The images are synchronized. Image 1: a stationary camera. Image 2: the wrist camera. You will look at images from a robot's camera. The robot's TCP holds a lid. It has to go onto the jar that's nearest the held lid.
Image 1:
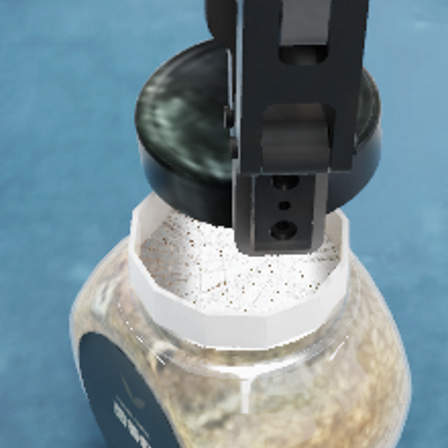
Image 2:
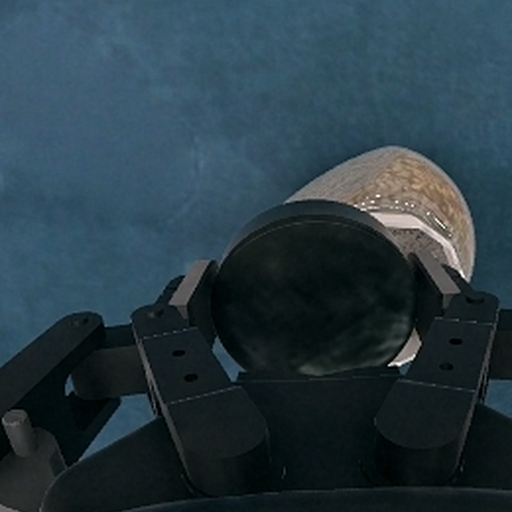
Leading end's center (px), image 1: (262, 148)
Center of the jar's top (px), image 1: (239, 235)
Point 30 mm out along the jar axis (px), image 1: (240, 146)
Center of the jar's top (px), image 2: (389, 299)
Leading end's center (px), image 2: (313, 290)
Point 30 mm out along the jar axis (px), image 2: (409, 342)
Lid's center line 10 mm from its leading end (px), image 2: (314, 306)
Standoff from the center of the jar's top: 5.8 mm
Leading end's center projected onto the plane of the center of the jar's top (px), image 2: (313, 284)
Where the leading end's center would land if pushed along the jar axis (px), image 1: (262, 164)
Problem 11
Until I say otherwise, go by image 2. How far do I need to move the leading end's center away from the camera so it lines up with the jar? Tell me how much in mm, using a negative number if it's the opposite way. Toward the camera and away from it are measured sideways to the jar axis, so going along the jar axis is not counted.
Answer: 14.4
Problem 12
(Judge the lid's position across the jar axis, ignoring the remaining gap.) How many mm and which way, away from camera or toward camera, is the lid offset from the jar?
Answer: 14.4 mm toward the camera.
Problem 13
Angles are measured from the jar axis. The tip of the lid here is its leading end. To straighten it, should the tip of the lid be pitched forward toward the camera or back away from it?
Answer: The tip should be pitched back away from the camera.
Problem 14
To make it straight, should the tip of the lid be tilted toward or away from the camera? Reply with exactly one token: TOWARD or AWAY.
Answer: AWAY
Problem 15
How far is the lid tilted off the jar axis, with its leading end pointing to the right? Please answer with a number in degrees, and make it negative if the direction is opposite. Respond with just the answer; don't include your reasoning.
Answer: 3
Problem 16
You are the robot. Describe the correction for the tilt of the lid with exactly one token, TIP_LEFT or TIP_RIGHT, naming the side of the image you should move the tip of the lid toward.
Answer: TIP_LEFT
